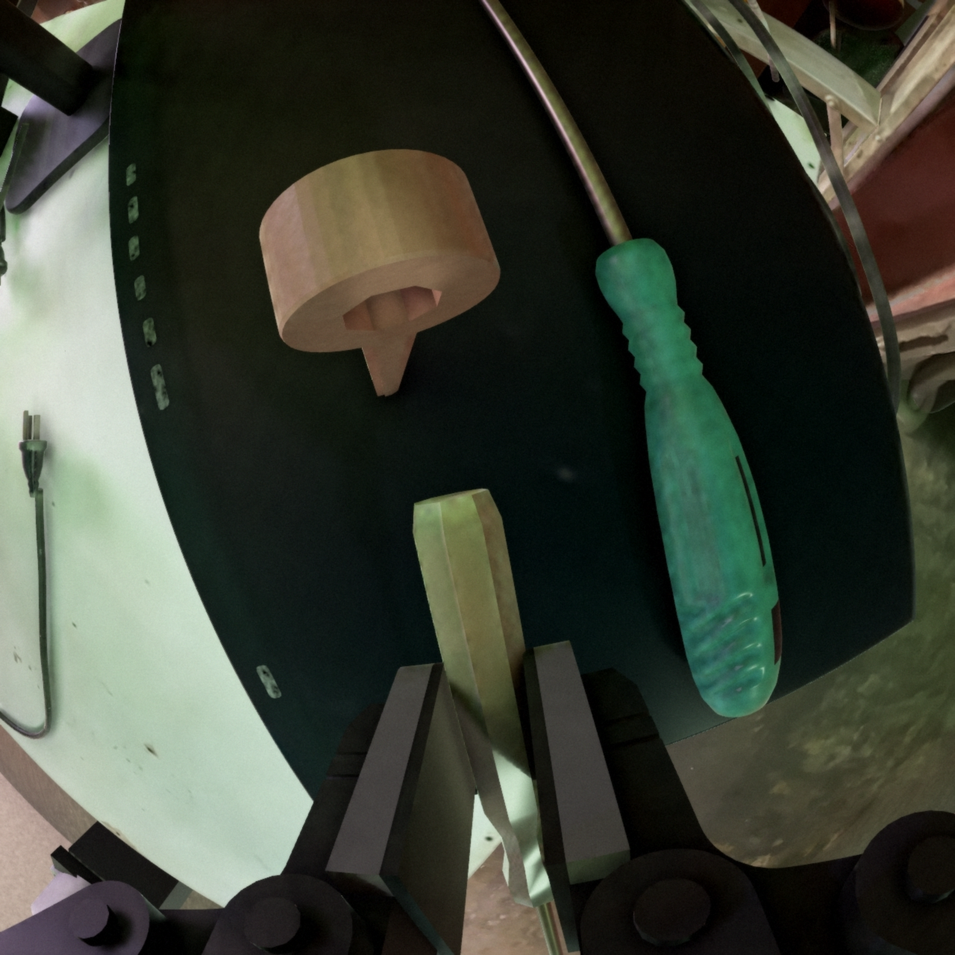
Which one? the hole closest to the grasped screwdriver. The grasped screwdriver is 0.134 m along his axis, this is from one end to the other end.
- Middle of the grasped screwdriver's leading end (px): (450, 496)
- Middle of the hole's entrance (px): (392, 310)
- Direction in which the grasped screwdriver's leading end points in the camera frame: [-0.20, -0.98, -0.04]
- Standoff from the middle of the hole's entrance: 24 mm
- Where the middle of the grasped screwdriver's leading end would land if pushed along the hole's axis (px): (396, 318)
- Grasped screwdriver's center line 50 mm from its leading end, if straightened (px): (547, 790)
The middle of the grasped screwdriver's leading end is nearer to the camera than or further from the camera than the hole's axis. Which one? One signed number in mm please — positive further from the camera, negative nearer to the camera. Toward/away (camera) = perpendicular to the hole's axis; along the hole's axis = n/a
4
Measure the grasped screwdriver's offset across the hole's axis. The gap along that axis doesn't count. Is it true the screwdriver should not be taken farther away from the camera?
Yes
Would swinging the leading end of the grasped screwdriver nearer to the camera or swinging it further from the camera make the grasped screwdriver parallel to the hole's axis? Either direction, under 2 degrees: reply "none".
none
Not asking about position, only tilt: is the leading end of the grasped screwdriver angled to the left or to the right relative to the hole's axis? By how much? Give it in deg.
Right, 5.7 degrees
